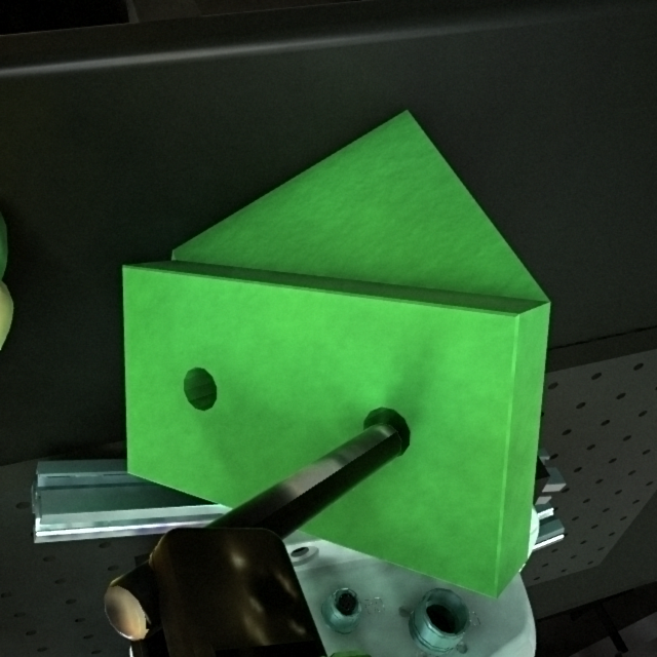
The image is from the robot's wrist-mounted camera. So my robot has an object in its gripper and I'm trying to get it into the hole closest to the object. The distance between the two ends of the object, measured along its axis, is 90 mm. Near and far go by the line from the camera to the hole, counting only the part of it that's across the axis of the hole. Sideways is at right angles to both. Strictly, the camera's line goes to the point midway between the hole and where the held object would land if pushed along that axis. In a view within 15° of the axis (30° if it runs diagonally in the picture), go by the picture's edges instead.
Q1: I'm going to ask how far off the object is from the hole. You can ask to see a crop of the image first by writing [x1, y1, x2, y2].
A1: [290, 390, 420, 520]
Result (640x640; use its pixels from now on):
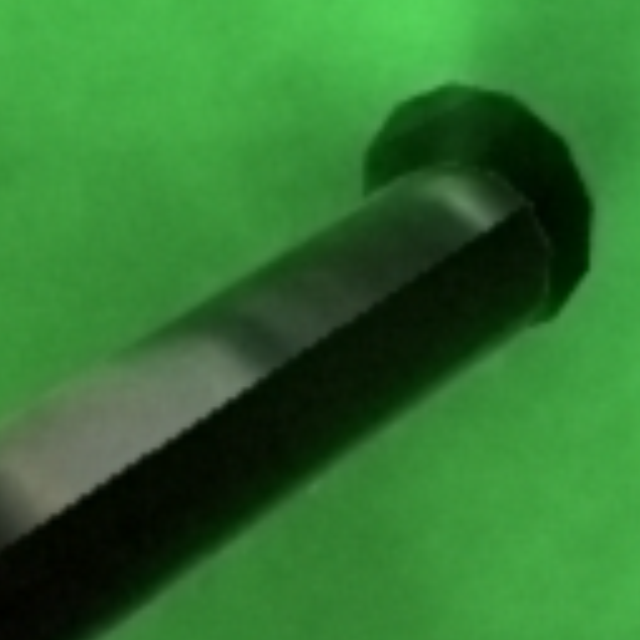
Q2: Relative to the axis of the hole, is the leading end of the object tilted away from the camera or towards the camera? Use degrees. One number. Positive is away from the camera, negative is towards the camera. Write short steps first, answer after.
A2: If it were straight, the object would be seen about 34° from end-on
It's seen about 31° from end-on
Its back end leans 34 - 31 = 3° towards the camera, so its leading end points away from the camera
So: +3
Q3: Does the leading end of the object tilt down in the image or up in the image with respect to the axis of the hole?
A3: up
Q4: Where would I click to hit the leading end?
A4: [477, 244]
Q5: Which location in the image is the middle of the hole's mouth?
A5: [475, 210]
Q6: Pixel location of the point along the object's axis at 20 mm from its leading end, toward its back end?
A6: [289, 369]
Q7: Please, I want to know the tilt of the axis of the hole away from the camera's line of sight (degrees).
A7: 33
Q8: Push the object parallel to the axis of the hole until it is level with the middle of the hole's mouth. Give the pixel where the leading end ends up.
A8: [488, 237]
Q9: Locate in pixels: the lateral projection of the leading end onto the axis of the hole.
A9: [464, 216]
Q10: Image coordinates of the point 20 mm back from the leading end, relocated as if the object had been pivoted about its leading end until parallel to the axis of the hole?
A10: [269, 361]
